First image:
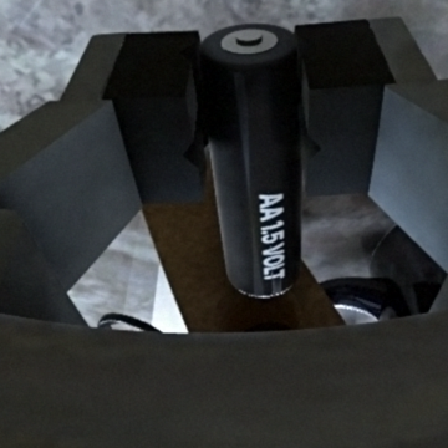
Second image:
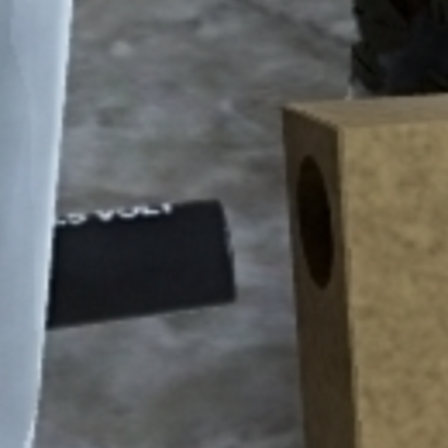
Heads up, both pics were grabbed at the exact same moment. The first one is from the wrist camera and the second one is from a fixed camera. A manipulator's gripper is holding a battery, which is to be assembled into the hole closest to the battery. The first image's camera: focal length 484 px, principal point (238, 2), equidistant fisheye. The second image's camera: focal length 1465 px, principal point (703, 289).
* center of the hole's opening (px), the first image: (256, 315)

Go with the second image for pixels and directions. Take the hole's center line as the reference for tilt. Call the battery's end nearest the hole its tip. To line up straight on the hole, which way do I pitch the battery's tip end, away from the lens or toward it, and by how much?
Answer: Away from the lens, 7°

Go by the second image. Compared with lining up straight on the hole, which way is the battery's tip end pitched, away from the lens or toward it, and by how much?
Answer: Toward the lens, 7°

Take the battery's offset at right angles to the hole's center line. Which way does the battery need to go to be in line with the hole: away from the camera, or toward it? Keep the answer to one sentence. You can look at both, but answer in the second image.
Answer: It needs to go toward the camera.

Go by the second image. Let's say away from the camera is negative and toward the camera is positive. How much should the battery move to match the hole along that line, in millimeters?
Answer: +5.1 mm
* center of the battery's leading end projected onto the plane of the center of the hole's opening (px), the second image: (307, 243)
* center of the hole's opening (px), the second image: (314, 222)
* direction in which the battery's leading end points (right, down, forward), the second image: [0.92, -0.14, 0.36]
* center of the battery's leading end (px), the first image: (263, 270)
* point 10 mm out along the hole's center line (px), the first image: (250, 293)
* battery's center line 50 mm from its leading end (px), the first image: (248, 37)
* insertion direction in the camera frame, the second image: [0.88, -0.12, 0.47]
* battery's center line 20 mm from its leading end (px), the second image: (64, 272)
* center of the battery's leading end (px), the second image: (231, 250)
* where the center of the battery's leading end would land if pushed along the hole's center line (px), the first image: (269, 293)
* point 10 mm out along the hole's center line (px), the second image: (235, 230)

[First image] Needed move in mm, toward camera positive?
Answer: 4.5 mm

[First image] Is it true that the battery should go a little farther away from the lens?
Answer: No
